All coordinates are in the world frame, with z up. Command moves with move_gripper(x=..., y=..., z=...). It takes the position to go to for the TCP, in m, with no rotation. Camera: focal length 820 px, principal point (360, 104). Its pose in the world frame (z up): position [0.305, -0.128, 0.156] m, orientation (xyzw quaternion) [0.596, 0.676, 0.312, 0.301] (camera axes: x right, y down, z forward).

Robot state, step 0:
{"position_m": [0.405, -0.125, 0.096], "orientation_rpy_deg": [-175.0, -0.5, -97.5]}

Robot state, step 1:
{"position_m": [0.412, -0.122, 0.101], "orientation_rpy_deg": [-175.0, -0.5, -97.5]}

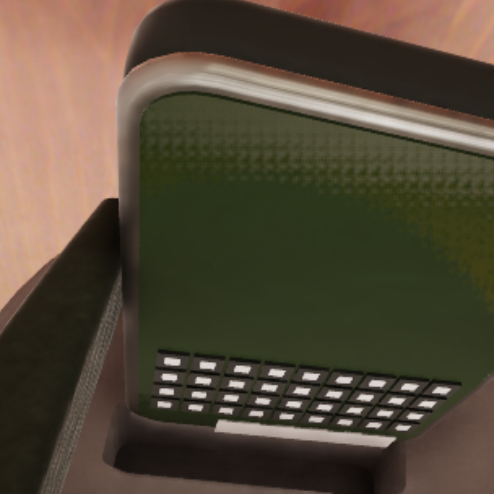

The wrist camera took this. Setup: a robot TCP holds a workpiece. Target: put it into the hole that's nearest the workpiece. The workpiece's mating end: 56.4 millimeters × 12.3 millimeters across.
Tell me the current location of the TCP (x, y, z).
[0.412, -0.122, 0.101]
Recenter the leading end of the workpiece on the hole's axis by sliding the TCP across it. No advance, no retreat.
move_gripper(x=0.412, y=-0.124, z=0.107)
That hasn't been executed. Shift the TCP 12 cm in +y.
move_gripper(x=0.412, y=-0.002, z=0.101)
